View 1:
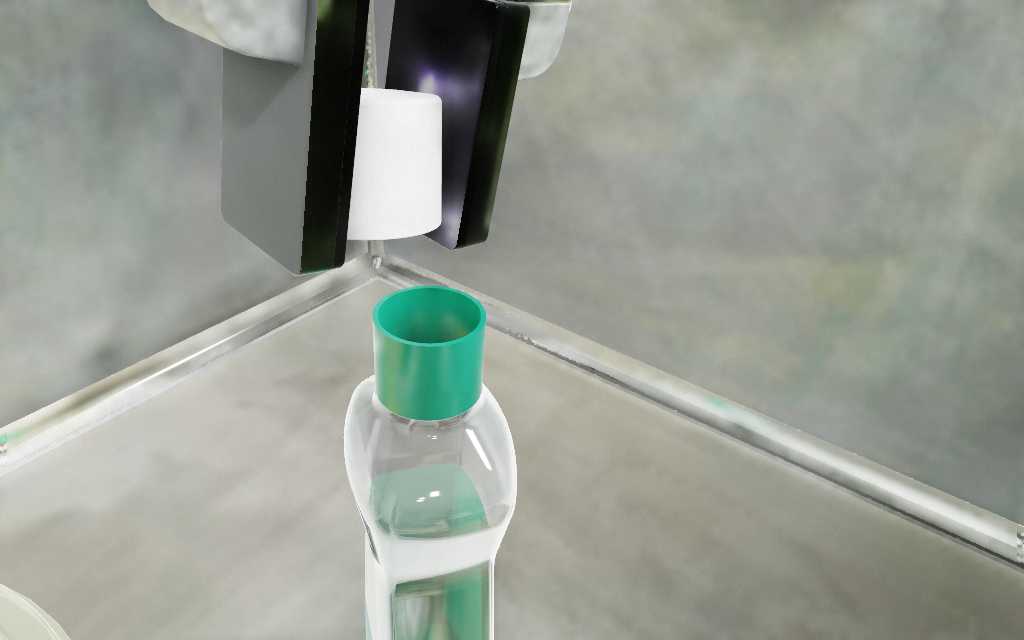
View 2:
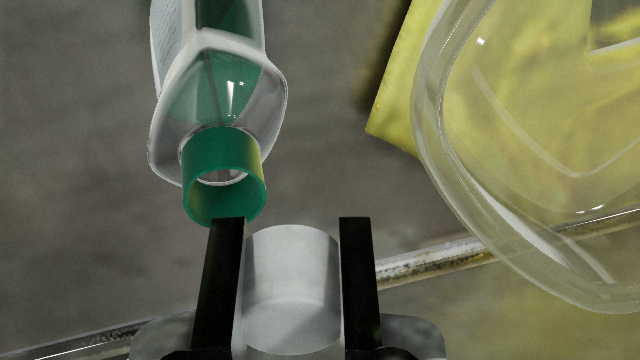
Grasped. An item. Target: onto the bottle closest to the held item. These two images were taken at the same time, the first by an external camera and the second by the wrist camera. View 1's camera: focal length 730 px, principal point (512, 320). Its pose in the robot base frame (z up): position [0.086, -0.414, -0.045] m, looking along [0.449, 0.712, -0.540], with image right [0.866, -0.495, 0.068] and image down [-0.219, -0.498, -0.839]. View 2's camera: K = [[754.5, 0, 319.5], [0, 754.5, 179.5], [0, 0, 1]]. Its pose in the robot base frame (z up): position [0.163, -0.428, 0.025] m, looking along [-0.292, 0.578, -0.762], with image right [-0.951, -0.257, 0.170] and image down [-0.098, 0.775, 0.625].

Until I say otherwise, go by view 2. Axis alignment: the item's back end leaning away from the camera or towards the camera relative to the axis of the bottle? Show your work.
Leading end at (289, 255)
10 mm back along its center line: (290, 294)
If it were straight, that would be at (296, 288)
The difference has a component of 4.9 px away from the camera
At about 3.18 px/mm, that's 4.9 / 3.18 = 1.5 mm
Its back end leans asin(1.5 / 10) = 9° that way, so its leading end points towards the camera
Answer: Away
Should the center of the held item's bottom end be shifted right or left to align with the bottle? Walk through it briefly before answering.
Leading end at (289, 255), bottle at (225, 198)
Gap along the axis ≈ 21.7 mm
Pushed straight on, it lands at (277, 193)
Its miss has a component of 52.6 px right
Scale that way ≈ 4.14 px/mm
Offset = 52.6 / 4.14 = 12.7 mm
Answer: Left
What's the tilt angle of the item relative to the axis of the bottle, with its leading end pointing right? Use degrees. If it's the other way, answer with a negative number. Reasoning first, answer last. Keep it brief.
Leading end at (289, 255)
10 mm back along its center line: (290, 294)
If it were straight, that would be at (296, 288)
The difference has a component of 6.8 px left
At about 4.71 px/mm, that's 6.8 / 4.71 = 1.4 mm
Its back end leans asin(1.4 / 10) = 8° that way, so its leading end points right
Answer: 8
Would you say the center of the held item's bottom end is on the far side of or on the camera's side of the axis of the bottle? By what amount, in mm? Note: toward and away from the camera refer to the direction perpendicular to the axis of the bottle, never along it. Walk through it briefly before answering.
View 2: leading end at (289, 255), bottle at (225, 198)
View 1: leading end at (365, 221), bottle at (429, 314)
Let g be the gap along the axis, d the offset away from view 2's camera, and s the offset to the right in view 2
s ≈ 12.7 mm
In view 2 it looks 14.2 mm out along the axis: 0.65 g + 0.76 d - 0.04 s = 14.2
In view 1 it looks -9.8 mm across the axis (right is positive): -0.68 d - 0.73 s = -9.8
Solving: g = 21.7 mm, d = 0.8 mm
Answer: Far side, 0.8 mm
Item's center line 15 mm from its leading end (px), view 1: (362, 119)
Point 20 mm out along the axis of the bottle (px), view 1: (430, 210)
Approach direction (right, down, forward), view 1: [-0.07, 0.84, 0.54]
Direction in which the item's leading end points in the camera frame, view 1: [-0.05, 0.93, 0.35]
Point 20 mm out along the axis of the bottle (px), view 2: (231, 257)
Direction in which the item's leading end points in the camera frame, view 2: [-0.03, -0.75, 0.66]
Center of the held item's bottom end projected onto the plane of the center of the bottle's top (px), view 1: (370, 339)
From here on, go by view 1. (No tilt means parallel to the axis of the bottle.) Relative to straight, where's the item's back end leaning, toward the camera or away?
It's leaning away from the camera.
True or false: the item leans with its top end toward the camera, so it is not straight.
False
